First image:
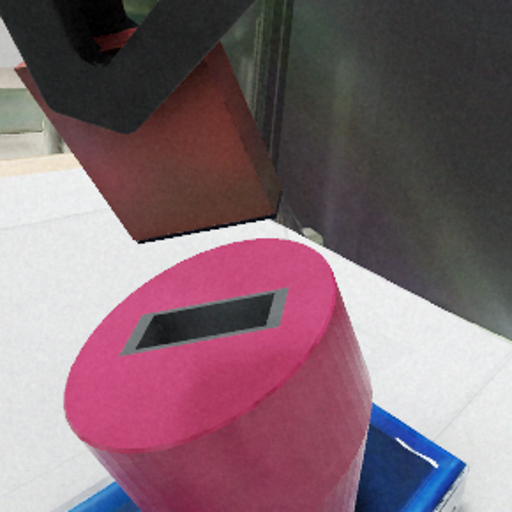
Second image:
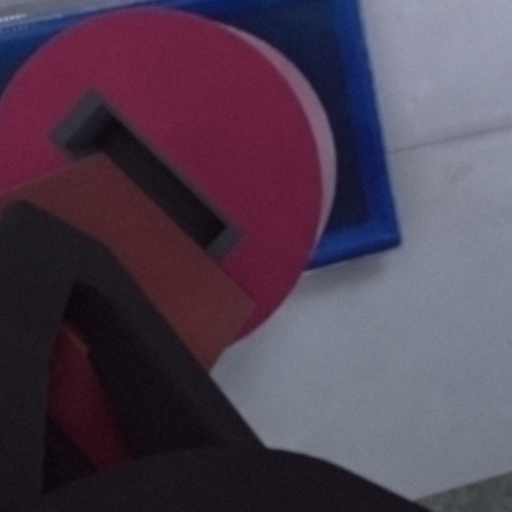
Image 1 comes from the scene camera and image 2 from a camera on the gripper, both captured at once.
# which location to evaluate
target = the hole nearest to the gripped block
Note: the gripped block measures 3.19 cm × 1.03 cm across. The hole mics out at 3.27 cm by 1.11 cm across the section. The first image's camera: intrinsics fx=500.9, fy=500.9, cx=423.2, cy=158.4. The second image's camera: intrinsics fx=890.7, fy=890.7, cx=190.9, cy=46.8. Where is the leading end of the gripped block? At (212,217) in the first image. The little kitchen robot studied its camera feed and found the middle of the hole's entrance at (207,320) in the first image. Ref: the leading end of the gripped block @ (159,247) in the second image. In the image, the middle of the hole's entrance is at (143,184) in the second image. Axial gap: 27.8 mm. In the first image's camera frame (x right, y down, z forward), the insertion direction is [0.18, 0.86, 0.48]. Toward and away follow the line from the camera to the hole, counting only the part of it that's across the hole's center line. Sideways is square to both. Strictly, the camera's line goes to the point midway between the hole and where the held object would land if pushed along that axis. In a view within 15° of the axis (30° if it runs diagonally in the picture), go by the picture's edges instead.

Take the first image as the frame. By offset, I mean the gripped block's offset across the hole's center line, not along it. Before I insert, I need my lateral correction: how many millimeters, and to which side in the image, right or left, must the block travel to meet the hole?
11.2 mm, left
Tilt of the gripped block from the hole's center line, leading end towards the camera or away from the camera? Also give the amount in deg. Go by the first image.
away, 5°
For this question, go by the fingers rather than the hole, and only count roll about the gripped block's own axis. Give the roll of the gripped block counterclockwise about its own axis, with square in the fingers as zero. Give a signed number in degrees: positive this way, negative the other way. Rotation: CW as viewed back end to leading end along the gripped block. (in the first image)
1
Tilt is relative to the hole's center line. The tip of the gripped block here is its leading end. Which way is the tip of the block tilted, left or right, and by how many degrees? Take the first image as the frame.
Right, 3 degrees
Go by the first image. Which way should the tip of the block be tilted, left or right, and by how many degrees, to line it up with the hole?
Left, 3 degrees
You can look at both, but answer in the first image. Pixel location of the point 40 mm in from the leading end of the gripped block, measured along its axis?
(123,54)
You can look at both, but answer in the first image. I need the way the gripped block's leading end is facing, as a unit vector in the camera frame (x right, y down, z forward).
[0.17, 0.81, 0.57]
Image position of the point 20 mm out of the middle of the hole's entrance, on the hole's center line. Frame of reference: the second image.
(110,198)
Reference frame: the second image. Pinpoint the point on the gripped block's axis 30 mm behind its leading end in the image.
(80,311)
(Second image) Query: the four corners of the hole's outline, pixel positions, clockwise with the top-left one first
(101,102), (227,226), (187,269), (62,145)
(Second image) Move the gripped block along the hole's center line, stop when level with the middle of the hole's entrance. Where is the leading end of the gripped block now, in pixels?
(197,220)
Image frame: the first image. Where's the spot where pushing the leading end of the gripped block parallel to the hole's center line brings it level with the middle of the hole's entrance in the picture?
(254,304)
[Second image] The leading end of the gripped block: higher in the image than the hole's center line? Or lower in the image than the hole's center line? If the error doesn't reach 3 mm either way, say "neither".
lower
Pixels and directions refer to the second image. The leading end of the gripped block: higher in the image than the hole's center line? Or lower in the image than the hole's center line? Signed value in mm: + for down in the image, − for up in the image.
10.3
